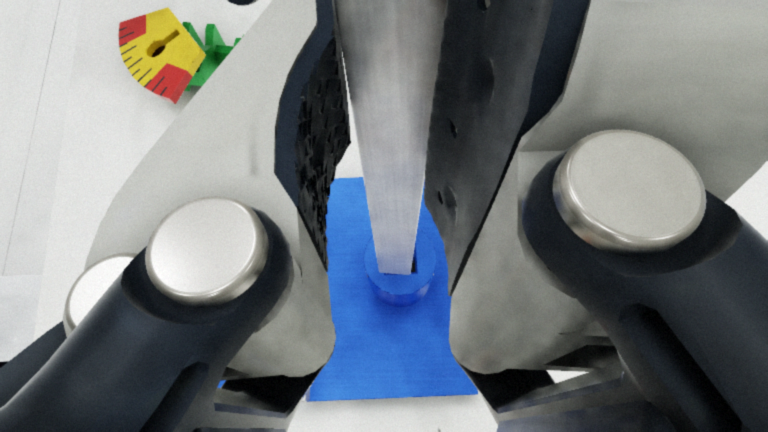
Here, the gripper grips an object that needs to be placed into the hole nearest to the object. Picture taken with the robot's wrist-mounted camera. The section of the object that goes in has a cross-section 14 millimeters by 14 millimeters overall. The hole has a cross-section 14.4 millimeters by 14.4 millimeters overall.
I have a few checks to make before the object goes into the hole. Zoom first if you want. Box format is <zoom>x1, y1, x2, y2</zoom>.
<zoom>350, 220, 460, 330</zoom>
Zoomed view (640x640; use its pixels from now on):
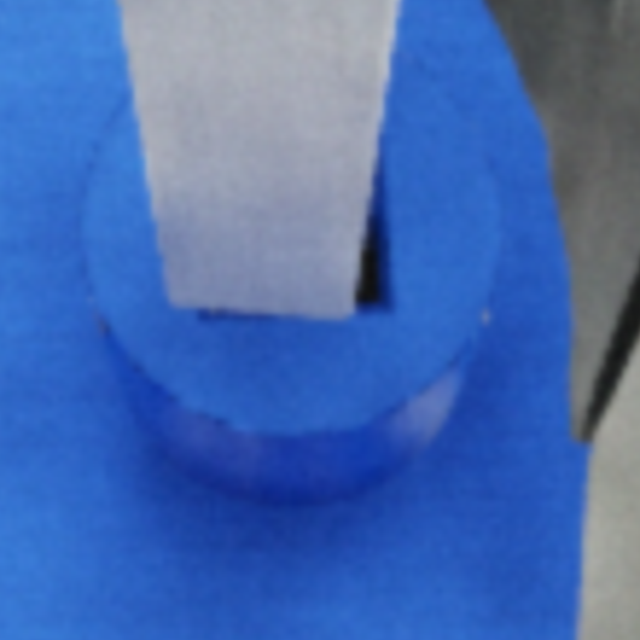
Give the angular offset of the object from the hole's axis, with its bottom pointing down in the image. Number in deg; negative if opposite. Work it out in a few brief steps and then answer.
Bottom at (266, 225)
30 mm back along its center line: (266, 108)
If it were straight, that would be at (265, 108)
The difference has a component of 0.0 px up in the image
At about 14.63 px/mm, that's 0.0 / 14.63 = 0.0 mm
Its top leans asin(0.0 / 30) = 0° that way
Answer: 0
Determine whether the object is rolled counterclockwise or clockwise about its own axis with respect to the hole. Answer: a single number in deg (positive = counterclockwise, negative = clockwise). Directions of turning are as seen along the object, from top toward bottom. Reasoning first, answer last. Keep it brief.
Across its bottom, its midline runs from (175, 218) to (357, 232)
Matched to the hole, that would run from (175, 229) to (357, 221)
So it's rolled about 7° clockwise
Answer: -7
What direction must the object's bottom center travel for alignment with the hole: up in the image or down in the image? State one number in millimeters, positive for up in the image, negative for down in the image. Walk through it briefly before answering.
Bottom at (266, 225), hole at (291, 222)
Gap along the axis ≈ 18.2 mm
Pushed straight in, it lands at (267, 280)
Its miss has a component of 58.6 px down in the image
Scale that way ≈ 11.61 px/mm
Offset = 58.6 / 11.61 = 5.0 mm
Answer: 5.0
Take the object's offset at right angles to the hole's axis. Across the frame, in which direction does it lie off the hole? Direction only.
left
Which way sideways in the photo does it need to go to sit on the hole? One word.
right
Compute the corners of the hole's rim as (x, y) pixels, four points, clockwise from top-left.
(197, 140), (375, 132), (386, 306), (205, 314)
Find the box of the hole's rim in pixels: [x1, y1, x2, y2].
[197, 132, 386, 314]
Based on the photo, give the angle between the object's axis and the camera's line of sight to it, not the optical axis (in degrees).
15
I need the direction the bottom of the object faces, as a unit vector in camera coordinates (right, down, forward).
[0.03, 0.35, 0.94]
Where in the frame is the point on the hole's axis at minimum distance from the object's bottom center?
(292, 161)
